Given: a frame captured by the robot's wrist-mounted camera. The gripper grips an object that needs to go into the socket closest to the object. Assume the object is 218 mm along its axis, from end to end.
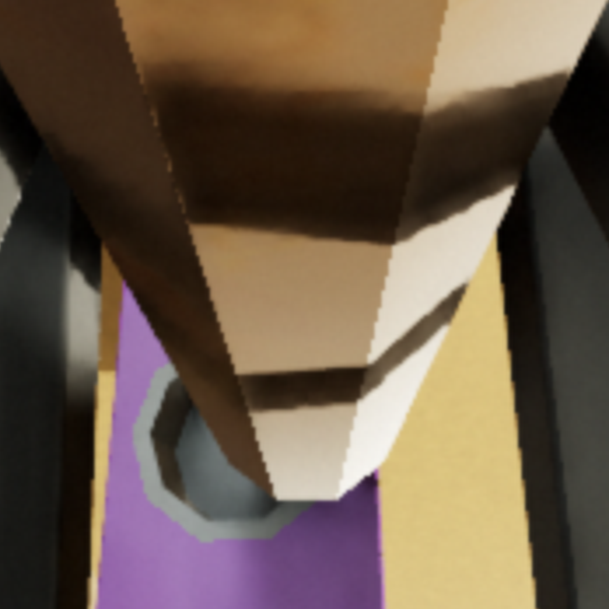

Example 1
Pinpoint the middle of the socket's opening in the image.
[236, 430]
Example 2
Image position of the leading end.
[305, 409]
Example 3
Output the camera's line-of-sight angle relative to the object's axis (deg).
13 deg
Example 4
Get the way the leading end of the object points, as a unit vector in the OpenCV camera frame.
[0.00, 0.42, 0.91]
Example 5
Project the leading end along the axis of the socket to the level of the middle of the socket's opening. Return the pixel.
[311, 423]
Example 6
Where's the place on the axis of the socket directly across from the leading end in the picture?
[223, 416]
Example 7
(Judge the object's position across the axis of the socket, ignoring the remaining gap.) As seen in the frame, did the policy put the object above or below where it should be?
Above
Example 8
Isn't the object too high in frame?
Yes
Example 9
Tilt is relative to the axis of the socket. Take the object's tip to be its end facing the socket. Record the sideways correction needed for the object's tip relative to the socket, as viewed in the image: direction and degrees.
Right, 5°
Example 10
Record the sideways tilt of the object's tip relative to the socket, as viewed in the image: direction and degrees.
Left, 5°
